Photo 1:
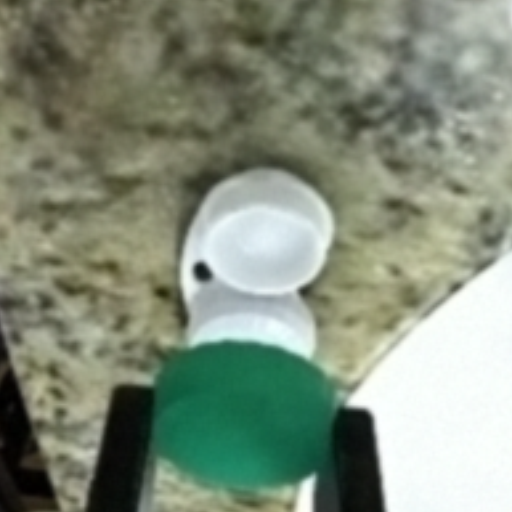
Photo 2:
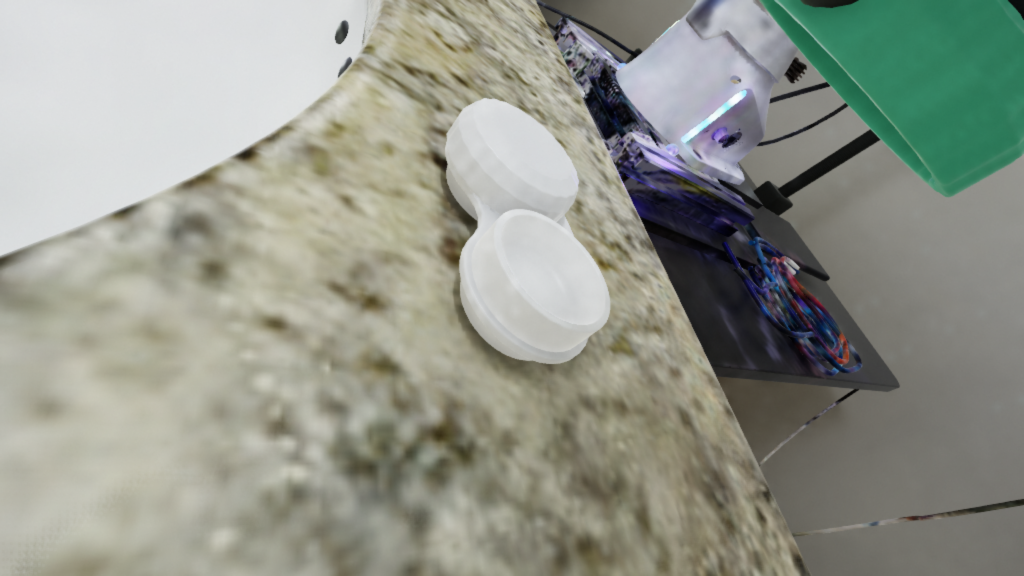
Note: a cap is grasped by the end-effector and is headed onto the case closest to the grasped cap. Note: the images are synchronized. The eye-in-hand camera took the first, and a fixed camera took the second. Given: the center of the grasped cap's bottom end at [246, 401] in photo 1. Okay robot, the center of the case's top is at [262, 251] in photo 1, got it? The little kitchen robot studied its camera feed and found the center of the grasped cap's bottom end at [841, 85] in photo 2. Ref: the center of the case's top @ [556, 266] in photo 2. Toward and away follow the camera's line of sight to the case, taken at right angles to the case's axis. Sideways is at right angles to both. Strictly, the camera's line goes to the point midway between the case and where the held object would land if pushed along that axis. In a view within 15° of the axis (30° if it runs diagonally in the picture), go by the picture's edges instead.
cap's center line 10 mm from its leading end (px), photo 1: [239, 451]
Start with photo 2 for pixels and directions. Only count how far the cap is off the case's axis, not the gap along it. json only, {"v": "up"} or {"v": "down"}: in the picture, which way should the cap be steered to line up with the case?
{"v": "up"}
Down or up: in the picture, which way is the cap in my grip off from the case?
down
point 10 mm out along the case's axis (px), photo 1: [259, 284]
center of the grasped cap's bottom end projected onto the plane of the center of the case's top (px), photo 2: [567, 304]
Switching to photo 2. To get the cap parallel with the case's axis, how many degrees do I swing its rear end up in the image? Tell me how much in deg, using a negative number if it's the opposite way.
1
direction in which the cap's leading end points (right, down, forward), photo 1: [0.11, -0.80, 0.59]
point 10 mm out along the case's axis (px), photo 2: [594, 232]
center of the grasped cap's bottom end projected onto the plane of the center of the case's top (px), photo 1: [265, 222]
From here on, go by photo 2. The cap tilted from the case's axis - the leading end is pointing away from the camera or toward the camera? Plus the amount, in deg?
0°
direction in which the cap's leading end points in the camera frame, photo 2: [-0.60, 0.54, 0.59]
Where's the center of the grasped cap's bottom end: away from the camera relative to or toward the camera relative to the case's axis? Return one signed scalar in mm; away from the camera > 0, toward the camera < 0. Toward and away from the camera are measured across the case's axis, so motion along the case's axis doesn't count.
-5.4
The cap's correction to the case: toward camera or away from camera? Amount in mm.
Away from camera, 5.4 mm.
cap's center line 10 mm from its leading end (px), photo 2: [947, 3]
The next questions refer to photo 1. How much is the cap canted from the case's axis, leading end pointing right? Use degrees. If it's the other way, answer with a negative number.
1
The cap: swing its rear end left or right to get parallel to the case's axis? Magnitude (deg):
right, 1°
